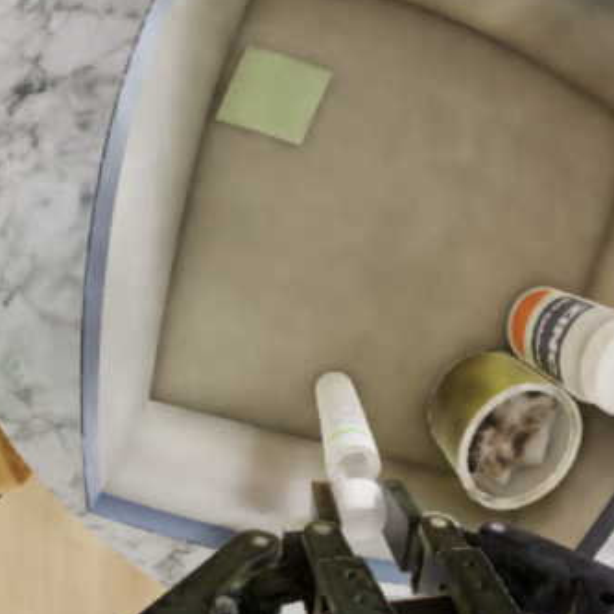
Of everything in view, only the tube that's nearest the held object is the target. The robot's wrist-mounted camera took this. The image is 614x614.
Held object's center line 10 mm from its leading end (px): (356,517)
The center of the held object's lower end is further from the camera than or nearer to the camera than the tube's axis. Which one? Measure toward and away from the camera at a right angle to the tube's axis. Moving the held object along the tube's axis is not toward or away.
Further
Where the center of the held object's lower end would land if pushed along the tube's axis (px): (349,478)
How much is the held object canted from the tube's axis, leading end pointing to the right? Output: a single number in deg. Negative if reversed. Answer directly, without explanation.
3.1
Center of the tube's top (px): (354,468)
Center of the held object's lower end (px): (353,498)
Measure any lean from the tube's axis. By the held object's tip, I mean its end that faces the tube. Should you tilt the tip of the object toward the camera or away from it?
away
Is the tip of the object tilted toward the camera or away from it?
toward
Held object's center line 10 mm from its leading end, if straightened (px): (356,512)
